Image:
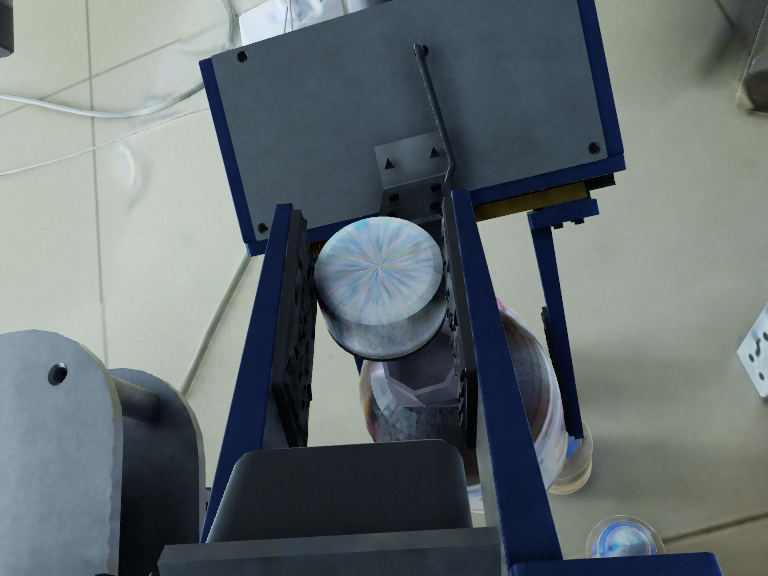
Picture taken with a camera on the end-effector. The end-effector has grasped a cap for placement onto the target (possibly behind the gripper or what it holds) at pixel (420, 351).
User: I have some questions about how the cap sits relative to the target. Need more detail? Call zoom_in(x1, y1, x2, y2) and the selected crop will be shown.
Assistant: zoom_in(240, 180, 490, 430)
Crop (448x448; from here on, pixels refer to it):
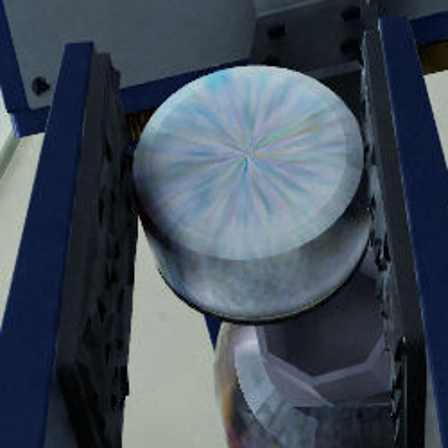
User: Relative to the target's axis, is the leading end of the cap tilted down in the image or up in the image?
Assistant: down
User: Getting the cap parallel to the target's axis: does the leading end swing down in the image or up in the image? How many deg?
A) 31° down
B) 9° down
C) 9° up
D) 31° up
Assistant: C
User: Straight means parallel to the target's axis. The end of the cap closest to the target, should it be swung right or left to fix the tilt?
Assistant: It should be swung right.
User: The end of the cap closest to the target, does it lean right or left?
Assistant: It leans left.
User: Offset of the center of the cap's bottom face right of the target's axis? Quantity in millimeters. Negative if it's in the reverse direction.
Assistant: -1.1
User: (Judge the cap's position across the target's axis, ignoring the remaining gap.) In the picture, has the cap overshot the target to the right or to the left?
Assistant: It has overshot to the left.
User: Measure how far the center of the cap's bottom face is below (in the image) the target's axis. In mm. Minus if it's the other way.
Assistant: -2.4
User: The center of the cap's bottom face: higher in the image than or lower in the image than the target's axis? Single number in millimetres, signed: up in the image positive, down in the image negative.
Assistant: 2.4
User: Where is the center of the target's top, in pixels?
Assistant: [323, 307]
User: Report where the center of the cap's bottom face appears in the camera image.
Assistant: [259, 224]
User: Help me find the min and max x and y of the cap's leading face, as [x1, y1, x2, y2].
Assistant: [150, 133, 371, 325]
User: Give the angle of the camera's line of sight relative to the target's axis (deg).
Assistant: 22
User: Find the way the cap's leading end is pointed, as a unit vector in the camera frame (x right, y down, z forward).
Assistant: [0.10, 0.52, 0.85]
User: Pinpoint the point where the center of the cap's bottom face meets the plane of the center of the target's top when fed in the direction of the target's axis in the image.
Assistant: [316, 294]
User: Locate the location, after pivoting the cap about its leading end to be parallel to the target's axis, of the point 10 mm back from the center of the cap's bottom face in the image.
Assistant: [239, 199]
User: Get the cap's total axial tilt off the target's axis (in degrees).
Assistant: 14
